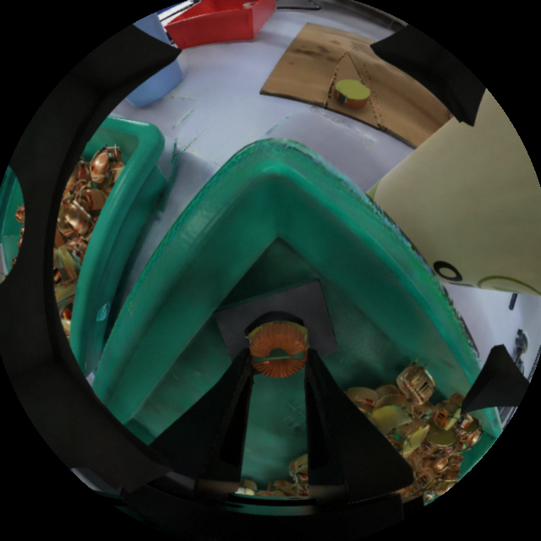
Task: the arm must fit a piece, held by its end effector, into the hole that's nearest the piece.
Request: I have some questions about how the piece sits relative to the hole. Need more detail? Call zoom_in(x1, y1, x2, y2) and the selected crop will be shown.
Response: zoom_in(220, 290, 340, 410)
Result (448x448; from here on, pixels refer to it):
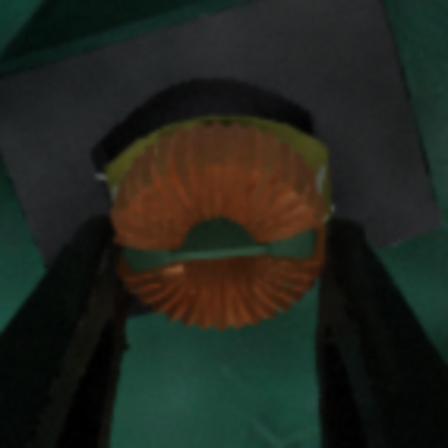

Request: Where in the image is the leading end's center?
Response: (218, 197)

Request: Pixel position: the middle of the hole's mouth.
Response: (213, 173)

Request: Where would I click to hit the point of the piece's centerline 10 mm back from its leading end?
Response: (216, 233)

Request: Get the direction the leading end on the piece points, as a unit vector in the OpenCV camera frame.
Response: [0.07, -0.18, 0.98]

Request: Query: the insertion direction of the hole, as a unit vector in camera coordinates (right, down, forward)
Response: [0.04, -0.02, 1.00]

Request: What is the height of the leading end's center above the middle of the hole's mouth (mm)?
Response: 4.4 mm

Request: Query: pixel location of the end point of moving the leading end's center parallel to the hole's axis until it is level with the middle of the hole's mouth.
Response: (218, 186)

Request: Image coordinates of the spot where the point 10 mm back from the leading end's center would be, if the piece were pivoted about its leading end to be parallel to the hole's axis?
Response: (218, 224)

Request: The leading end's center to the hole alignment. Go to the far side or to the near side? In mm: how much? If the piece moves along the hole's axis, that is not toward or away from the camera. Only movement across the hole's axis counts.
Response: Near side, 2.2 mm

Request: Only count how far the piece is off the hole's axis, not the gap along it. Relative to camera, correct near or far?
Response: Near

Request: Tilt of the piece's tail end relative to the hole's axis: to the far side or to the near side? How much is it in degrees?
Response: Far side, 9.0°

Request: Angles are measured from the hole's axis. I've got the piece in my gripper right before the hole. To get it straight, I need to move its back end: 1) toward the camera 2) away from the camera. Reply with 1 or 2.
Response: 1
